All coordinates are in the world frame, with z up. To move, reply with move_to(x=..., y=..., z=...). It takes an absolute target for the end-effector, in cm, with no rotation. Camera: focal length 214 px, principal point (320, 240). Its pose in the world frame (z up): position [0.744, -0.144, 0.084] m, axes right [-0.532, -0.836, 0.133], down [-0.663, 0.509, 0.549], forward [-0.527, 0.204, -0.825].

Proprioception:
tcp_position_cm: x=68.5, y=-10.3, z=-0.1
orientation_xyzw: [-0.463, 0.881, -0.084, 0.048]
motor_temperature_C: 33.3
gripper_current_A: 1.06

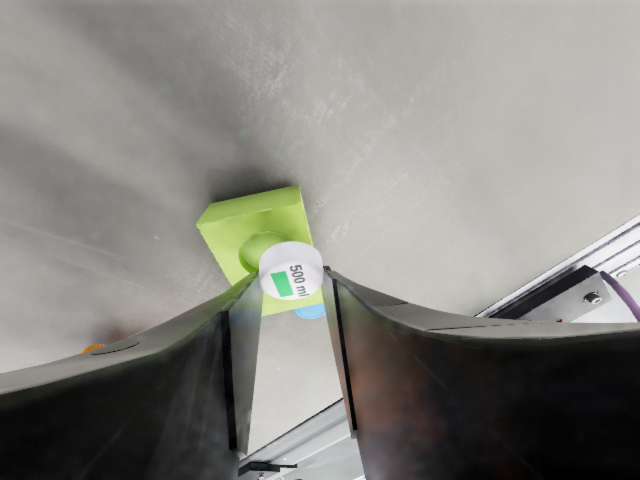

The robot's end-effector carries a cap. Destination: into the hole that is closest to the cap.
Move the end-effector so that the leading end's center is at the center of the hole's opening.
move_to(x=68.7, y=-8.9, z=-1.7)
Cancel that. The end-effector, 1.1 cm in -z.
move_to(x=68.5, y=-10.3, z=-1.2)
